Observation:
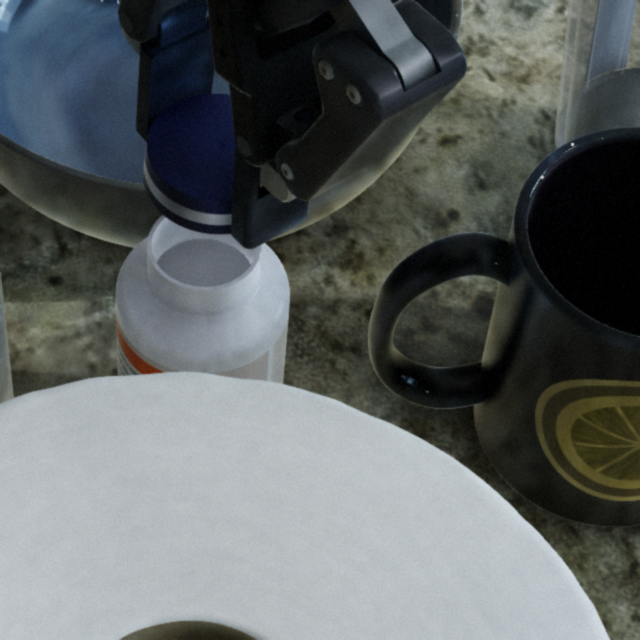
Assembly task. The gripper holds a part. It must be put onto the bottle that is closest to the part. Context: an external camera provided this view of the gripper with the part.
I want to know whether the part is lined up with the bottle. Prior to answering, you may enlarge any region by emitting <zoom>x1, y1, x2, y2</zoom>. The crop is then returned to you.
<zoom>60, 100, 360, 400</zoom>
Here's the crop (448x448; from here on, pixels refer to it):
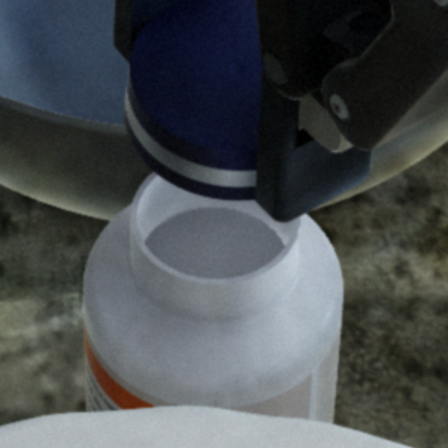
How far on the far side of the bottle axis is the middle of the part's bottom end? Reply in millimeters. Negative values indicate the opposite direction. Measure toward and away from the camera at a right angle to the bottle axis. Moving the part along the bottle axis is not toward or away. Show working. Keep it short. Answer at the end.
Bottom at (233, 117), bottle at (215, 216)
Gap along the axis ≈ 18.5 mm
Pushed straight on, it lands at (231, 181)
Its miss has a component of 36.2 px farther from the camera
Scale that way ≈ 4.16 px/mm
Offset = 36.2 / 4.16 = 8.7 mm
Answer: +8.7
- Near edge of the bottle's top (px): (213, 285)
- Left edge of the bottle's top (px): (129, 214)
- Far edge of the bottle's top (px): (217, 150)
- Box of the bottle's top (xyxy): [130, 151, 300, 284]
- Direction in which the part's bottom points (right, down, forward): [-0.09, 0.59, 0.80]
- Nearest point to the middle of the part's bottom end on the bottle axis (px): (217, 153)
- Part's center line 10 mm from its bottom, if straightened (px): (234, 81)
